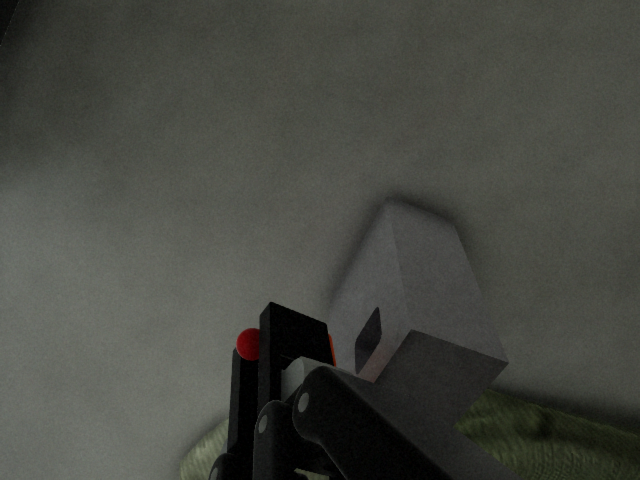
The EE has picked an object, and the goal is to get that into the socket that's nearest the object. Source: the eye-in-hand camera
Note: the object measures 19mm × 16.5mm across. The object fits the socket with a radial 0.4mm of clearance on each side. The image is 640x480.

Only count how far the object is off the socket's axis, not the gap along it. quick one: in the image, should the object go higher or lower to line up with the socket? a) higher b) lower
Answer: a
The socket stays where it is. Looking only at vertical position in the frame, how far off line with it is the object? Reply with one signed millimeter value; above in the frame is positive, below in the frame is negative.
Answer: -13.0 mm
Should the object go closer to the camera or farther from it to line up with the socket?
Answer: Closer
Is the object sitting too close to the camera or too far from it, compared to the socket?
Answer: Too far
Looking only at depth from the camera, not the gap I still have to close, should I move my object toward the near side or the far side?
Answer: Toward the near side.
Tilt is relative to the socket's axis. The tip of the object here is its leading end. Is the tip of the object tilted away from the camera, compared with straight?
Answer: Yes
